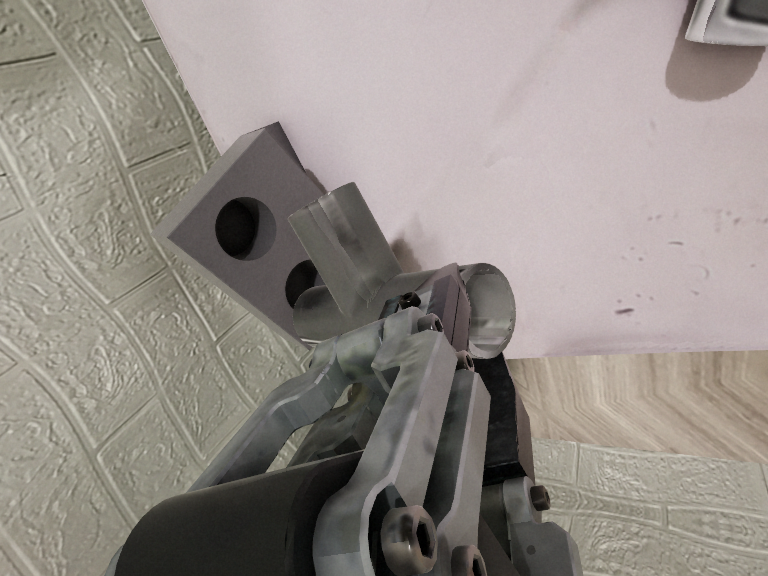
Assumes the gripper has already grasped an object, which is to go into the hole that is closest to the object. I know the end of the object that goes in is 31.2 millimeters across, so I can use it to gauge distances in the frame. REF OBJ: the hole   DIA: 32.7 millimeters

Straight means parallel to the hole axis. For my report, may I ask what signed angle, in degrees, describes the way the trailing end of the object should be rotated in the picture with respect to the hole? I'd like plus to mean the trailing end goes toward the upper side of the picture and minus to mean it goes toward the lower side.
-11°
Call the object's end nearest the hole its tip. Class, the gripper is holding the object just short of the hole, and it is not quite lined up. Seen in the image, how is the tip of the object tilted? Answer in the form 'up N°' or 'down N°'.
down 11°
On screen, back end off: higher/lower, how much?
Higher, 11°
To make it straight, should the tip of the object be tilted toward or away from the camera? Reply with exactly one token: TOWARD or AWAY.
TOWARD
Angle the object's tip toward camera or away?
toward
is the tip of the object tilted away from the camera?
yes
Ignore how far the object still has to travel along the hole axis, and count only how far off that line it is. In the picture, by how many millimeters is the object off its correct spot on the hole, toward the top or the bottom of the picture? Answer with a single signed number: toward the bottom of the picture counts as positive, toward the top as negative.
+13.7 mm
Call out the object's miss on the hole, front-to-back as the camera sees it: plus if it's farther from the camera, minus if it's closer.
-9.5 mm
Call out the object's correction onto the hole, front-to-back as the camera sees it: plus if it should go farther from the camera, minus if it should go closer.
+9.5 mm
